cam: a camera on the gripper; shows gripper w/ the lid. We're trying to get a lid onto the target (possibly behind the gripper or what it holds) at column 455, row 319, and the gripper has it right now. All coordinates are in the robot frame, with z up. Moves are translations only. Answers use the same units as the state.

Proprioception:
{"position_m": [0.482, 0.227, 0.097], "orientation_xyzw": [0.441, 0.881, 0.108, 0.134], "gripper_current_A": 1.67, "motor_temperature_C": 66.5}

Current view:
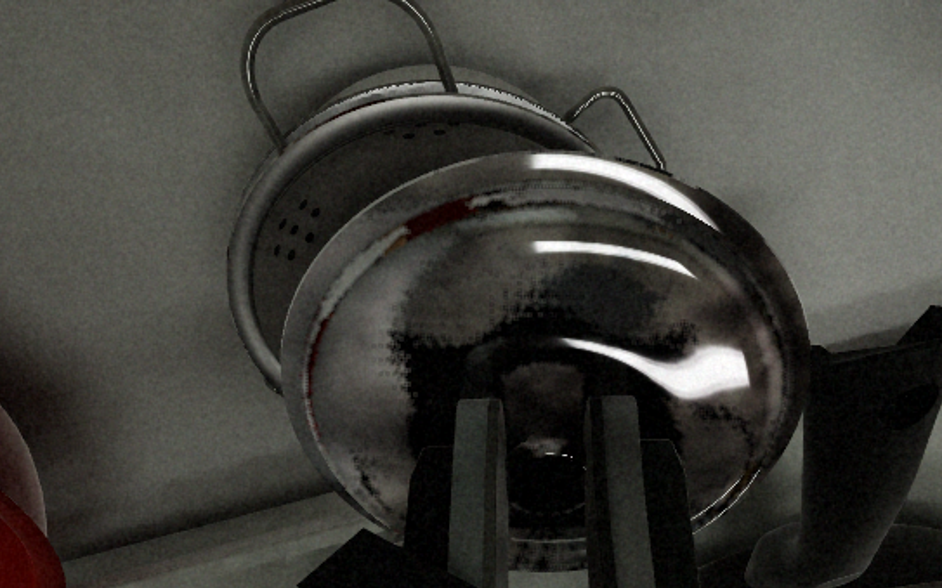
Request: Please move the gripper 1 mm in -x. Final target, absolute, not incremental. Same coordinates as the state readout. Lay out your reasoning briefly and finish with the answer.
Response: Now at [0.482, 0.227, 0.097]
Move by [-0.001, 0.000, 0.000]
x: 0.482 - 0.001 = 0.481
y: 0.227 + 0.000 = 0.227
z: 0.097 + 0.000 = 0.097
Answer: [0.481, 0.227, 0.097]
